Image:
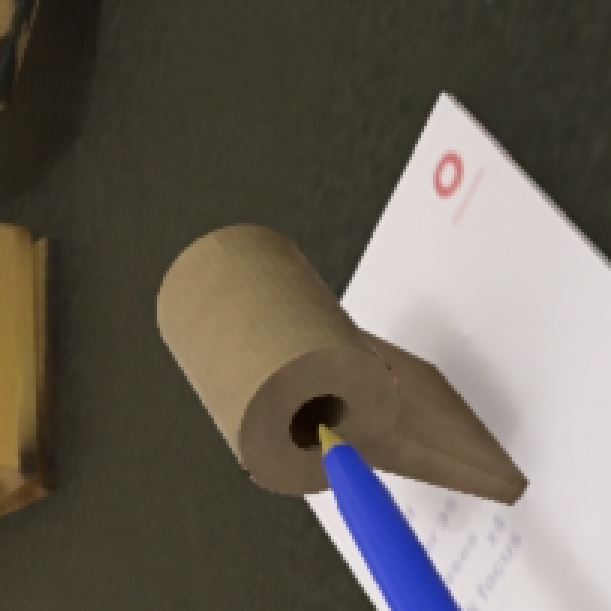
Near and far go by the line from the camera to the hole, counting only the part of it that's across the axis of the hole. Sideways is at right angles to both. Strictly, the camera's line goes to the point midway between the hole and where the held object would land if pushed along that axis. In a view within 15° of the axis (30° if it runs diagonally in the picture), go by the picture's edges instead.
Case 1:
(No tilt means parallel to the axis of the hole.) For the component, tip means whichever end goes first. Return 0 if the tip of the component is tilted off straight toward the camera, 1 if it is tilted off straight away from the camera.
1
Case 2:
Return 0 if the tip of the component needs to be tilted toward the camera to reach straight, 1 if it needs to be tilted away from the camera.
0
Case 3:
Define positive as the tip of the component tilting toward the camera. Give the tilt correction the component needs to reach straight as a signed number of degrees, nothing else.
5
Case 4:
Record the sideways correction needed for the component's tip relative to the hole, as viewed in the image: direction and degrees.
Left, 3°
